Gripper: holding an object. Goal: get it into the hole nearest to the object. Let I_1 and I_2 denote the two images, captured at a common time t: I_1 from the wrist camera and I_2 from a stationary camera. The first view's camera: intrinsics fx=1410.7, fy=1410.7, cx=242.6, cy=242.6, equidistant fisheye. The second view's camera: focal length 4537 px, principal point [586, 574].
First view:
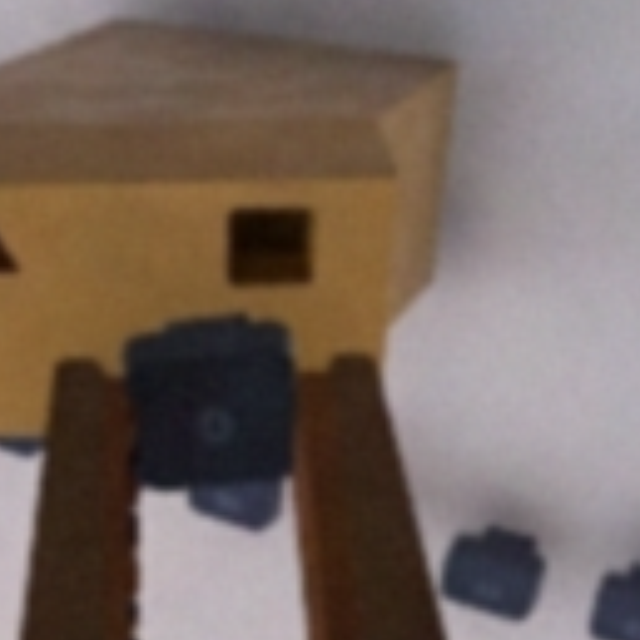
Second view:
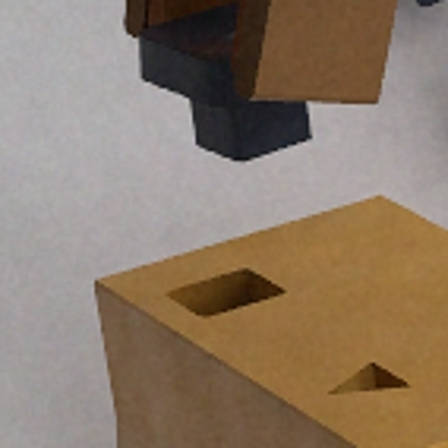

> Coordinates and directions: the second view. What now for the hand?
Roll the object 6° clockwise, as seen from its tail end. Shift the object 5.0 mm left and 6.1 mm away from the camera. Then guide it straight in.
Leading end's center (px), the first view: [209, 353]
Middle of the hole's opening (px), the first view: [271, 247]
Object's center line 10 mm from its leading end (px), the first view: [214, 413]
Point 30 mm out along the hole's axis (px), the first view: [300, 408]
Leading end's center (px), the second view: [254, 141]
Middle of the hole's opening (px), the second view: [225, 292]
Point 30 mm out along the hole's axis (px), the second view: [181, 4]
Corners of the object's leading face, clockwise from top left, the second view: [193, 144], [267, 119], [315, 138], [240, 163]
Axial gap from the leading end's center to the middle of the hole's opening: 17.3 mm
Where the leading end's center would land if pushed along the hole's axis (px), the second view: [278, 307]
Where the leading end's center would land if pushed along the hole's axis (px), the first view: [201, 266]
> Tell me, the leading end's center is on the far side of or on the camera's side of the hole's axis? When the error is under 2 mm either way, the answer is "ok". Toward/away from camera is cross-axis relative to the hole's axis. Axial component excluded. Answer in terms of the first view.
ok
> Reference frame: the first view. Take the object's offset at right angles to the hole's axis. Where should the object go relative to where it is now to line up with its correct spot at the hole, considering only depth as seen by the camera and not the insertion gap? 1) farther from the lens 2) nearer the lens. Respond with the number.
2
